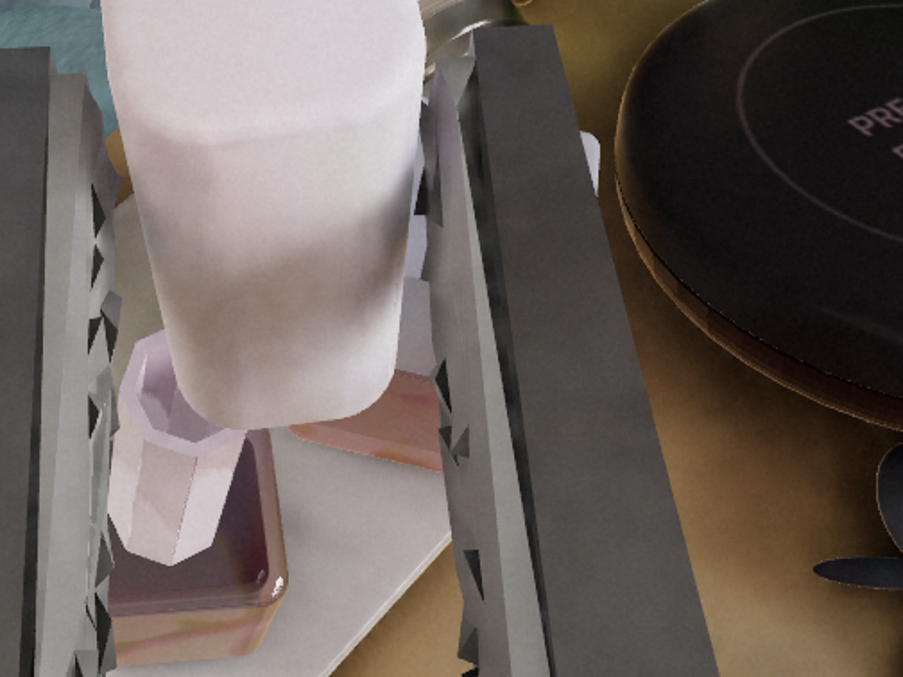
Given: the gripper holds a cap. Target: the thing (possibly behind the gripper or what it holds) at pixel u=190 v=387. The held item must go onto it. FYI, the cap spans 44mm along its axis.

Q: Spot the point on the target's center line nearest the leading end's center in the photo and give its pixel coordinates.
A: [230, 185]

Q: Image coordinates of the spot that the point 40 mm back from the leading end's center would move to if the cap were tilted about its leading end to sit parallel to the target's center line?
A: [368, 20]

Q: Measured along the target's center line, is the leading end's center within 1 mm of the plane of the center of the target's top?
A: No

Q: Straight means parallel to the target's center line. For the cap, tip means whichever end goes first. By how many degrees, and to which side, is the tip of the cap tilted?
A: 8° to the right

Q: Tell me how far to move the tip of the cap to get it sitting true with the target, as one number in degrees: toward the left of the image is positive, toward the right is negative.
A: 8°

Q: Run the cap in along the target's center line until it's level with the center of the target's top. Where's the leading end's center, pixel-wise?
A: [225, 498]

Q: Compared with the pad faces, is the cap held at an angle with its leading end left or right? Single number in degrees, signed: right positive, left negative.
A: 0

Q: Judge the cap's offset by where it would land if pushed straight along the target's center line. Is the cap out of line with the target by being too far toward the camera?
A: Yes

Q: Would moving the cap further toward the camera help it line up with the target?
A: No

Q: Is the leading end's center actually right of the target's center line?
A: Yes

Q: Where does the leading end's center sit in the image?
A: [278, 320]

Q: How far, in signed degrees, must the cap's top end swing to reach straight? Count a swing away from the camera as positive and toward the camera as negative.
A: +3°

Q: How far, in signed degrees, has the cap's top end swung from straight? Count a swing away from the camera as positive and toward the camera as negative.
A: -3°

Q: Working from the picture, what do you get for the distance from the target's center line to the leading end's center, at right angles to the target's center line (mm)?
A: 11.5 mm
